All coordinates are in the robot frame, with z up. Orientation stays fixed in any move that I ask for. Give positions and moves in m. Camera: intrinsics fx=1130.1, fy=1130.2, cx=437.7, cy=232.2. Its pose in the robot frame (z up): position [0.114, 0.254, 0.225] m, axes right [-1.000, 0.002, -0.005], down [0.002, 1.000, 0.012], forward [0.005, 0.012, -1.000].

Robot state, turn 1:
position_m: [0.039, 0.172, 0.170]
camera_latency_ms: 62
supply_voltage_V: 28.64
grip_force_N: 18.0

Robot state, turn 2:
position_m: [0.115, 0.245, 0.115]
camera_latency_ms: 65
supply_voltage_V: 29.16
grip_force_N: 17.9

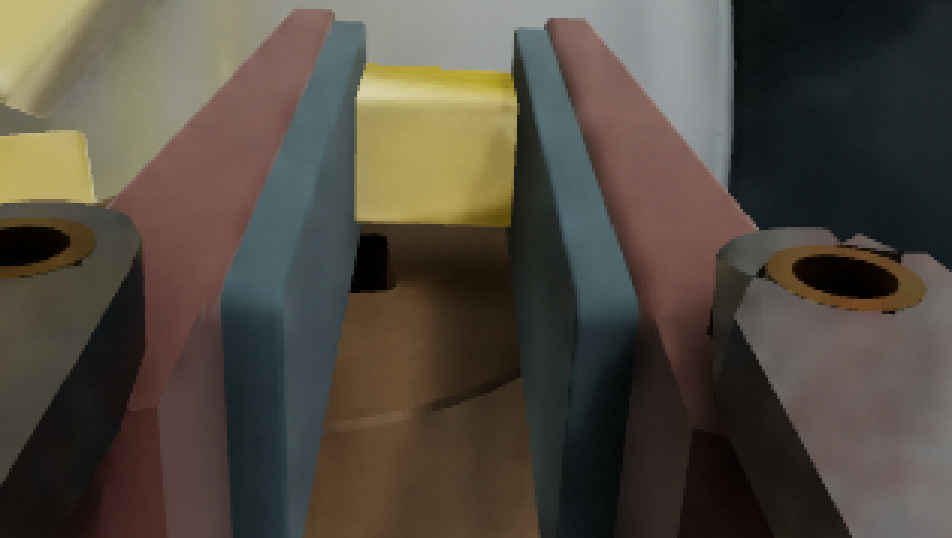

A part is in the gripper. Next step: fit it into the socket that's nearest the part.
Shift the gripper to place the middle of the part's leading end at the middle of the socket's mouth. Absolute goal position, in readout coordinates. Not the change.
[0.129, 0.251, 0.108]
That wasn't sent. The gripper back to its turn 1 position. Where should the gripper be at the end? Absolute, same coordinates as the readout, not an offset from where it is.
[0.039, 0.172, 0.170]
